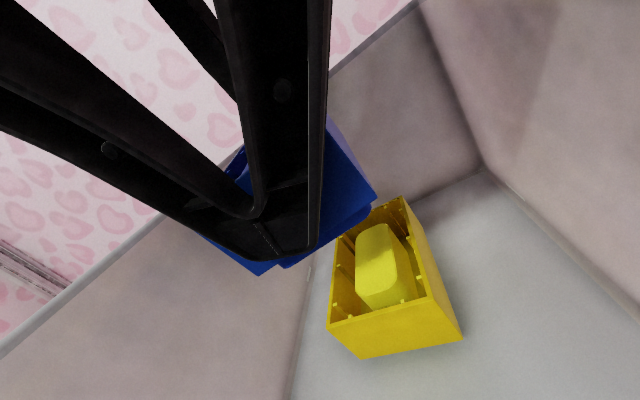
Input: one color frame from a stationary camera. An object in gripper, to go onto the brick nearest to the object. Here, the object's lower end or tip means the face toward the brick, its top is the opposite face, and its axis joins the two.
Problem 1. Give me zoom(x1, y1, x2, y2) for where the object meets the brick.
zoom(200, 110, 490, 400)
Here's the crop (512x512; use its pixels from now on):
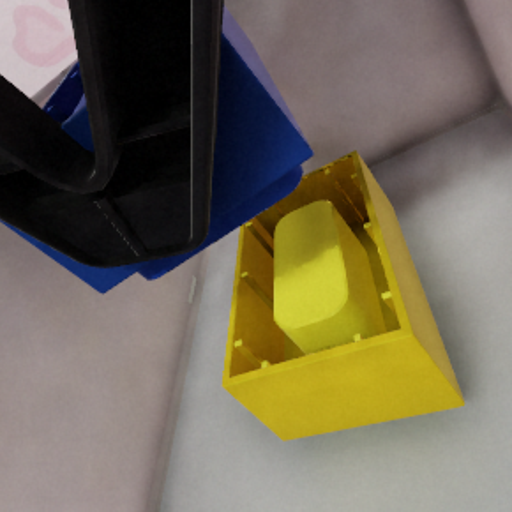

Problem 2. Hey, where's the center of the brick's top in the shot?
(299, 248)

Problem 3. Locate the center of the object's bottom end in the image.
(211, 156)

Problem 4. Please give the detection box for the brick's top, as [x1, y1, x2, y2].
[219, 148, 415, 388]

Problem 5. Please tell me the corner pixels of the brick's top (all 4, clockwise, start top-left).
(241, 204), (356, 148), (415, 335), (219, 388)

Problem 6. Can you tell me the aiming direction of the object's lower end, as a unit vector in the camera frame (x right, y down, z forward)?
[0.62, 0.66, 0.43]

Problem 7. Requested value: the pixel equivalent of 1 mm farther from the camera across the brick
3.3

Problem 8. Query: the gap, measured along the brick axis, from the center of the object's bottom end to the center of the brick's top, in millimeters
27 mm

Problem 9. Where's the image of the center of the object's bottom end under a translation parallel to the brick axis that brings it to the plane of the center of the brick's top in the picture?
(293, 257)

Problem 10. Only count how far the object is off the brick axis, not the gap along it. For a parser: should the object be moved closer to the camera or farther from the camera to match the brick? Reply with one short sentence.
It should be moved farther from the camera.

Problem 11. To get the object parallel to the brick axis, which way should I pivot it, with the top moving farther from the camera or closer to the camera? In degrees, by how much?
Farther, 4 degrees

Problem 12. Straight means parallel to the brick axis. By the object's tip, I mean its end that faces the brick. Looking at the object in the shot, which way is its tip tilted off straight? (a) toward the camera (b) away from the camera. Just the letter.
b

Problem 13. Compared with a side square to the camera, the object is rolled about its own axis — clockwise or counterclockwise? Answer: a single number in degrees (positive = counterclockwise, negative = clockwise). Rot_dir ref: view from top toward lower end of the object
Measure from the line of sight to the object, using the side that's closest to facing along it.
-17

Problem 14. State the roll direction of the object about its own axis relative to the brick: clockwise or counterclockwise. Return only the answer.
Counterclockwise

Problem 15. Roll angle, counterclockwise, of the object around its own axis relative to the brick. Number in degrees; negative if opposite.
10

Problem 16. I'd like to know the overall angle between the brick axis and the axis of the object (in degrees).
5 degrees
